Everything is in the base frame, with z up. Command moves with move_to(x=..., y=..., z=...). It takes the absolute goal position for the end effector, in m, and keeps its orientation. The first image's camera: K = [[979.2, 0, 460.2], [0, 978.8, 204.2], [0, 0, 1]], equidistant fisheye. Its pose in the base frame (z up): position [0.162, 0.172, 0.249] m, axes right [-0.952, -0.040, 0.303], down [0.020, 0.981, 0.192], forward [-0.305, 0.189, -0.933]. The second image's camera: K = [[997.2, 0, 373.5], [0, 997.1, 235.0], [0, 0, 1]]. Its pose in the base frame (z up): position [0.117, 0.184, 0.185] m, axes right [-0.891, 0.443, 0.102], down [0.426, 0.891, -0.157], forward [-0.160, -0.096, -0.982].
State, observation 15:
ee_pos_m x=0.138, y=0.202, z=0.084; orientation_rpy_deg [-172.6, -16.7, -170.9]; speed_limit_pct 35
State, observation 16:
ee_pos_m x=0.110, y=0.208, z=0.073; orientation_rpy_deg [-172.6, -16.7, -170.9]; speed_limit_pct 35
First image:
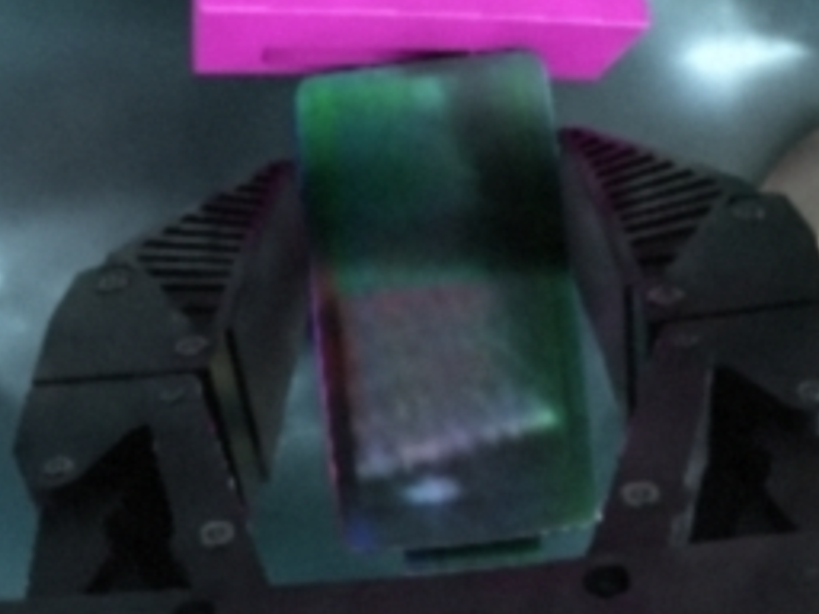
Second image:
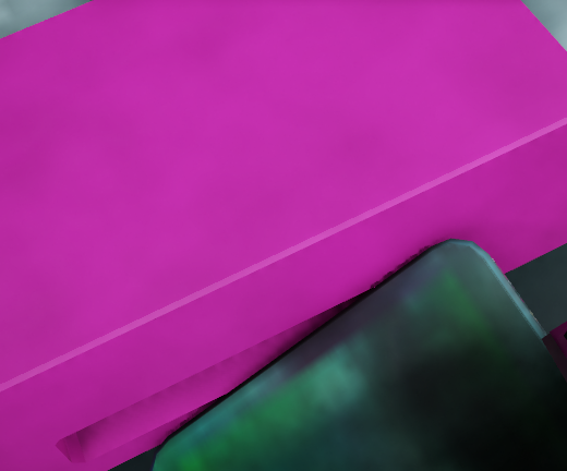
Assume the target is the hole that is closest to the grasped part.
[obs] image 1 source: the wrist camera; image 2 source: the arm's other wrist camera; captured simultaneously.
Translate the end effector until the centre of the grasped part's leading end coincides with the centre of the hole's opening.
move_to(x=0.115, y=0.207, z=0.074)
